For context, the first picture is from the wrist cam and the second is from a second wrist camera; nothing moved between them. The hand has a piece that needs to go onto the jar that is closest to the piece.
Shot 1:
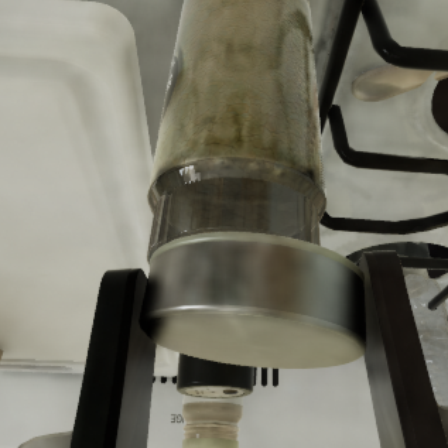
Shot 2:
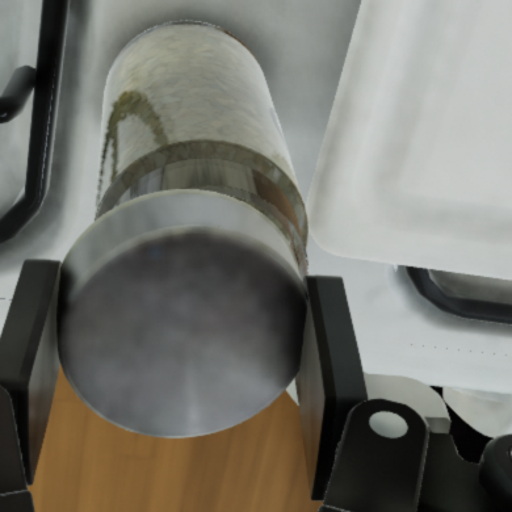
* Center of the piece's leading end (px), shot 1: (257, 275)
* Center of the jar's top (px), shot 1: (234, 266)
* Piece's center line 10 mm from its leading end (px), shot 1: (252, 325)
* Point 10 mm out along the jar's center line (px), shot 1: (232, 313)
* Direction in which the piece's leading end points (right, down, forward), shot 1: [0.09, -0.78, 0.62]
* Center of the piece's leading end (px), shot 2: (178, 297)
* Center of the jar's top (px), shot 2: (205, 277)
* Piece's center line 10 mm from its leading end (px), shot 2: (184, 328)
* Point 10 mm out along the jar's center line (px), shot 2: (209, 308)
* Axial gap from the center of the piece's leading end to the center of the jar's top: 2.9 mm
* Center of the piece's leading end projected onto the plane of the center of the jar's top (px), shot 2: (177, 288)
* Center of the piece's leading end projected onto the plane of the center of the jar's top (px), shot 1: (257, 262)

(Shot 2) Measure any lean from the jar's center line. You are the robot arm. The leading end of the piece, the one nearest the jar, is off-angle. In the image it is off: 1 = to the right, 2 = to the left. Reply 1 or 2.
2

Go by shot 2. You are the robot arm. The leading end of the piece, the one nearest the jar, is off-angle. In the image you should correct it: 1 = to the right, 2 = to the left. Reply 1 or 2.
1

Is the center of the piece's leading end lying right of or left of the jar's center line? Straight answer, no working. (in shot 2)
Left

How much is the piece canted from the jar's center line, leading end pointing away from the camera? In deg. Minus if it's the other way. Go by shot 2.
0

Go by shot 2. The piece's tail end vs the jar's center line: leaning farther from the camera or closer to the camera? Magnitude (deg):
0 deg

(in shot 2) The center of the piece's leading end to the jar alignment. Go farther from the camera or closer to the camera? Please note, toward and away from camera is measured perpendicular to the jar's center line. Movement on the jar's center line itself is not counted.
Closer

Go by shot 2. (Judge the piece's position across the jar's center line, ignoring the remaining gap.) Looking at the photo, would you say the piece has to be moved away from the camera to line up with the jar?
No

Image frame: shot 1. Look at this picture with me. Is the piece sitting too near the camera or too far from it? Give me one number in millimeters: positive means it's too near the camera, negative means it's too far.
+2.9 mm

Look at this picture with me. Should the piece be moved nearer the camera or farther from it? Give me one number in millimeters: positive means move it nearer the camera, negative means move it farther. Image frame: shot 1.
-2.9 mm
